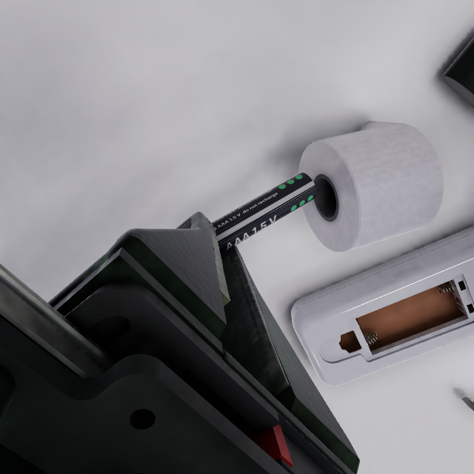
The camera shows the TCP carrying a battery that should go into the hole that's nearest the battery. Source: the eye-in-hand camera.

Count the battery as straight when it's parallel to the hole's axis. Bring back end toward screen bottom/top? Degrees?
Toward screen top, 14°
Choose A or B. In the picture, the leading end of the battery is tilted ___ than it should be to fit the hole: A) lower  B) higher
B
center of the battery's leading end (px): [308, 184]
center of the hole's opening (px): [325, 198]
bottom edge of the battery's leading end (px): [315, 198]
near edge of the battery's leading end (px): [315, 182]
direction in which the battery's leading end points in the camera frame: [0.83, -0.49, 0.26]
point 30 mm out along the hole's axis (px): [246, 218]
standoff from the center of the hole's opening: 5.8 mm
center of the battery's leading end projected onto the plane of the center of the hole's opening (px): [323, 181]
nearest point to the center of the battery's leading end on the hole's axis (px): [310, 201]
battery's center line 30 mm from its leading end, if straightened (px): [227, 205]
